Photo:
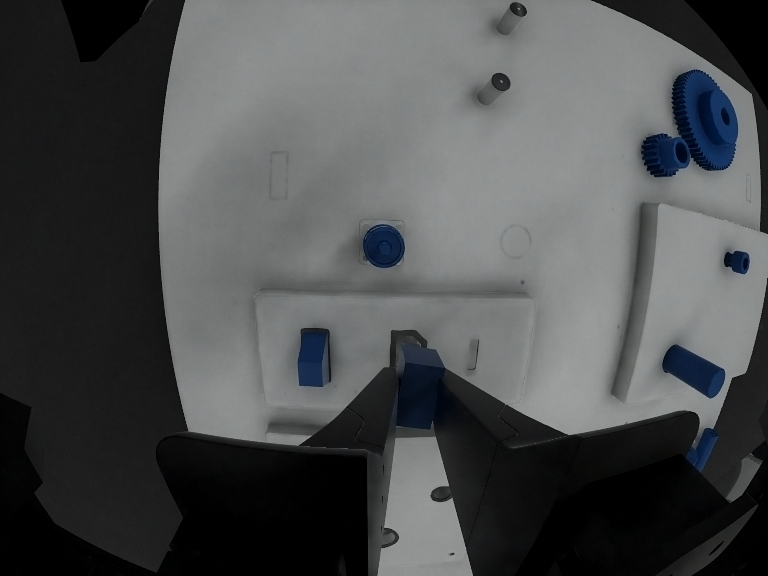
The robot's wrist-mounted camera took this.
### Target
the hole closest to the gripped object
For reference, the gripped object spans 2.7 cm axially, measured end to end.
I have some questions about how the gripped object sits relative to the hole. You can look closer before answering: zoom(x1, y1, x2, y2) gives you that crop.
zoom(320, 310, 470, 460)
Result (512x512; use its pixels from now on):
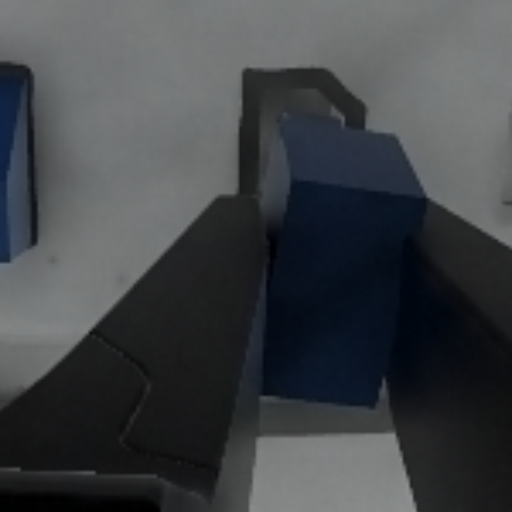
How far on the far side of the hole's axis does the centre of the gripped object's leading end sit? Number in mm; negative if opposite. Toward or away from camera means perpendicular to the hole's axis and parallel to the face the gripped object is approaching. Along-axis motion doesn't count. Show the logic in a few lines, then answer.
Leading end at [306, 187], hole at [300, 160]
Gap along the axis ≈ 13.3 mm
Pushed straight in, it lands at [294, 141]
Its miss has a component of 20.6 px closer to the camera
Scale that way ≈ 7.7 px/mm
Offset = 20.6 / 7.7 = 2.7 mm
Answer: -2.7
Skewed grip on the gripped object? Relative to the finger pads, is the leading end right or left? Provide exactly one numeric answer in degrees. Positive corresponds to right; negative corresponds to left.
0
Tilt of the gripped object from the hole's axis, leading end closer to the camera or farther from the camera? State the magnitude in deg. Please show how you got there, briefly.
Leading end at [306, 187]
20 mm back along its center line: [326, 267]
If it were straight, that would be at [329, 276]
The difference has a component of 10.1 px closer to the camera
At about 9.37 px/mm, that's 10.1 / 9.37 = 1.1 mm
Its rear end leans asin(1.1 / 20) = 3° that way, so its leading end points farther from the camera
Answer: farther, 3 deg
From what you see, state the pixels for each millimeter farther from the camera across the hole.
7.6
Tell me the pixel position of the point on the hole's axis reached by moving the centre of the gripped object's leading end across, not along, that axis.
[313, 208]
